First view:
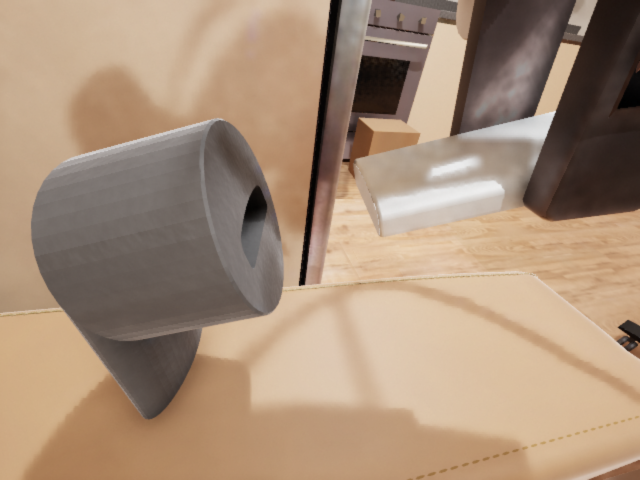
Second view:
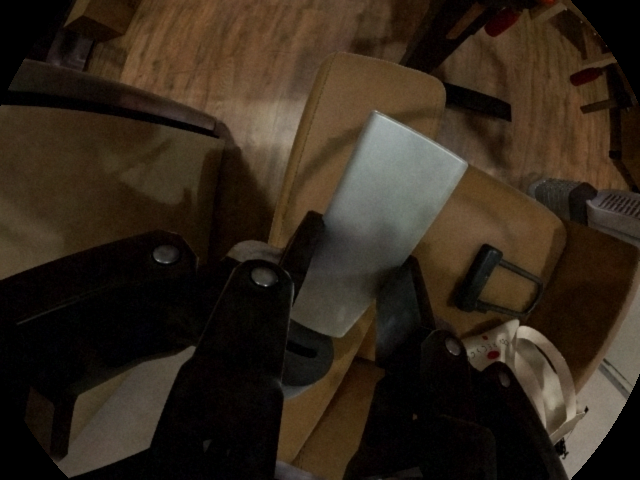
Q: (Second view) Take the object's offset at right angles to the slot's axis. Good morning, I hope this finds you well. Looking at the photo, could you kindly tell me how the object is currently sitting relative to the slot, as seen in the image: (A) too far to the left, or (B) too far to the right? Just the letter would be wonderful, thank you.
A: B

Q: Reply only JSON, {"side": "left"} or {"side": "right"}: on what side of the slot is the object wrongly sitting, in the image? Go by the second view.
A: {"side": "right"}

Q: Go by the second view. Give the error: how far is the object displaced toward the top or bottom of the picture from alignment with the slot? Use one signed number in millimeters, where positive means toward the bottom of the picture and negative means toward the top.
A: +2.4 mm

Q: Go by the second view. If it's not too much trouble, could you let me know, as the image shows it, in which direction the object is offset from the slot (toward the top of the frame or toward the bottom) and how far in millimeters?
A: Toward the bottom of the frame, 2.4 mm

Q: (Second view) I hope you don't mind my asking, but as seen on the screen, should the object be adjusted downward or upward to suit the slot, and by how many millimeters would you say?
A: Upward, 2.4 mm

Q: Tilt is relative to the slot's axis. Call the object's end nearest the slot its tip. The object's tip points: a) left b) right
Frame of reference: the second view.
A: b

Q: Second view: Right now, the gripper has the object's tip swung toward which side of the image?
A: Right
